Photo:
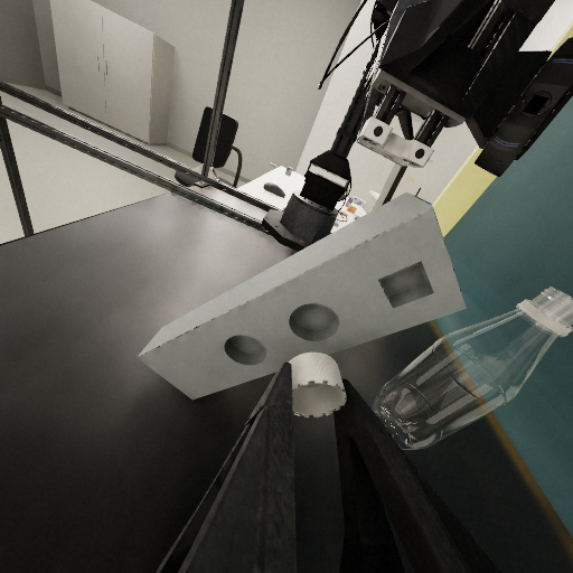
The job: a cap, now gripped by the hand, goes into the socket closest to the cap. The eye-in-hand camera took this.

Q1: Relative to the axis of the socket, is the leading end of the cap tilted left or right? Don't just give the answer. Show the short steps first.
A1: Leading end at (310, 369)
10 mm back along its center line: (313, 385)
If it were straight, that would be at (310, 385)
The difference has a component of 2.9 px right
At about 1.95 px/mm, that's 2.9 / 1.95 = 1.5 mm
Its tail end leans asin(1.5 / 10) = 9° that way, so its leading end points left
=> Left
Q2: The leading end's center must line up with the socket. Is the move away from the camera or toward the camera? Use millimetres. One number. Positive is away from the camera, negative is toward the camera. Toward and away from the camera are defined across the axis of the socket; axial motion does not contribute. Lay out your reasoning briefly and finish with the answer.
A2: Leading end at (310, 369), socket at (313, 323)
Gap along the axis ≈ 25.6 mm
Pushed straight in, it lands at (311, 336)
Its miss has a component of 12.9 px away from the camera
Scale that way ≈ 1.17 px/mm
Offset = 12.9 / 1.17 = 11.0 mm
=> -11.0
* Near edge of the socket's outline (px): (314, 303)
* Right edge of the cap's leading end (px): (337, 368)
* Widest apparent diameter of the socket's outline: 50 px
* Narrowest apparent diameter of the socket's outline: 37 px
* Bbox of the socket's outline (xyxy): [289, 303, 339, 341]
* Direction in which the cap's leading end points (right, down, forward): [-0.03, -0.53, 0.85]
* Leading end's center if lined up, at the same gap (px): (312, 356)
